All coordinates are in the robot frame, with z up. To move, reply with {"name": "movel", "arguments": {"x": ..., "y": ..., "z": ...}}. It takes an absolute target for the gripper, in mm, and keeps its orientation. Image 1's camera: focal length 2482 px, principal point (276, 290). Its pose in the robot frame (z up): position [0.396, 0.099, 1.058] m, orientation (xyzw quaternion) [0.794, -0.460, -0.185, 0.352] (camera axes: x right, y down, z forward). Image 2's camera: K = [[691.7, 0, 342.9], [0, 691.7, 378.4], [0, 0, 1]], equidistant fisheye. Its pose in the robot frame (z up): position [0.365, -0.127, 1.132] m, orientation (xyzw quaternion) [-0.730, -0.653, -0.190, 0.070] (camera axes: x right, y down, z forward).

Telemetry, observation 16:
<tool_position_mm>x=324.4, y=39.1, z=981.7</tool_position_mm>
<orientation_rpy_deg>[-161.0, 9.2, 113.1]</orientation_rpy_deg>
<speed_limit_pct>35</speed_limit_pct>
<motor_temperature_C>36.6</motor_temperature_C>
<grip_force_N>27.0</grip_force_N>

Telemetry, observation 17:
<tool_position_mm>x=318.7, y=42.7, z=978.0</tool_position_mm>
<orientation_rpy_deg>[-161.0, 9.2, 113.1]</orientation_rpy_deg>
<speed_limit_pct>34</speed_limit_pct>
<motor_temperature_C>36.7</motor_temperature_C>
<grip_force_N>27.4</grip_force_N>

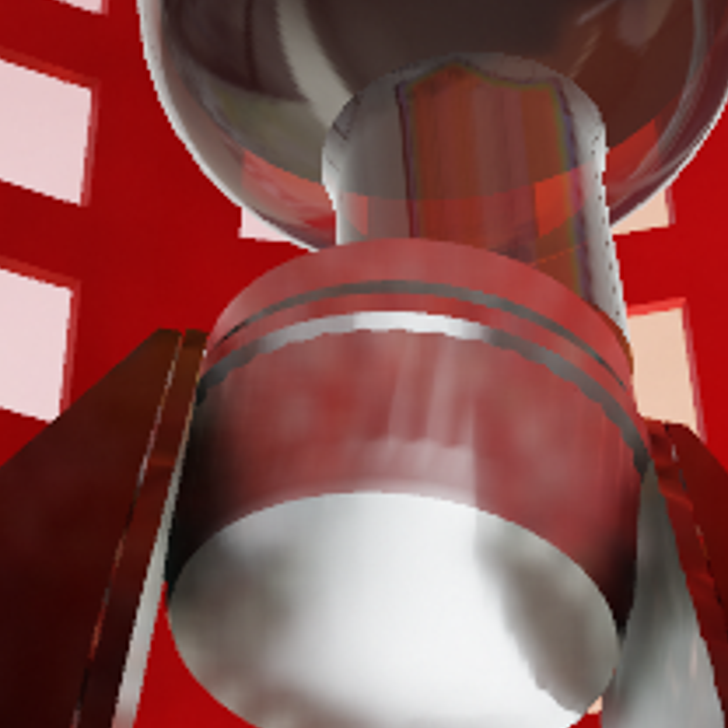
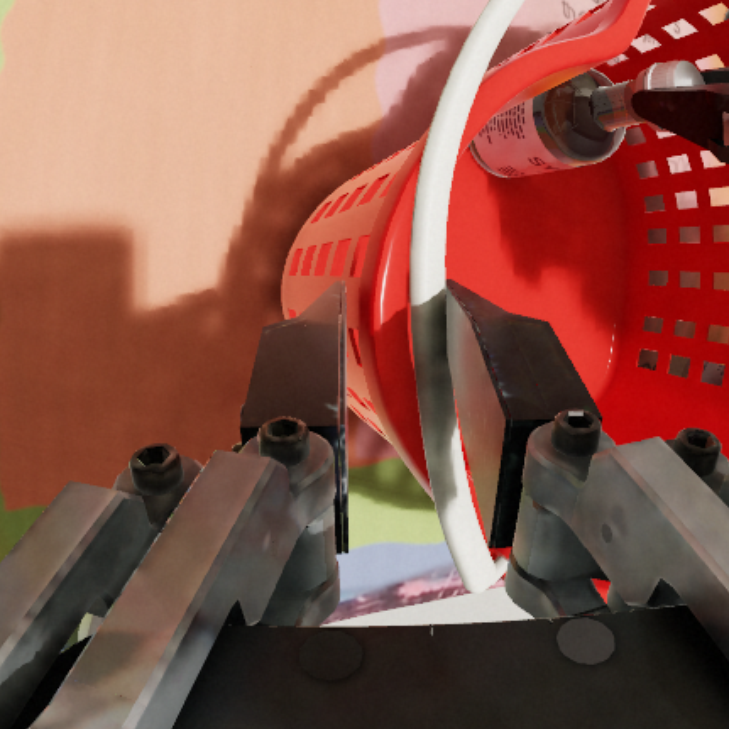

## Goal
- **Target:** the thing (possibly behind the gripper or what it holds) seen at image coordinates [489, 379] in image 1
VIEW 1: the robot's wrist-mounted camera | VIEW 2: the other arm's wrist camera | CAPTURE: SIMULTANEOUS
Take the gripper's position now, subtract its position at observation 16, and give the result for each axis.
x=-5.7, y=3.6, z=-3.7

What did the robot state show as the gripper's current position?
x=318.7, y=42.7, z=978.0
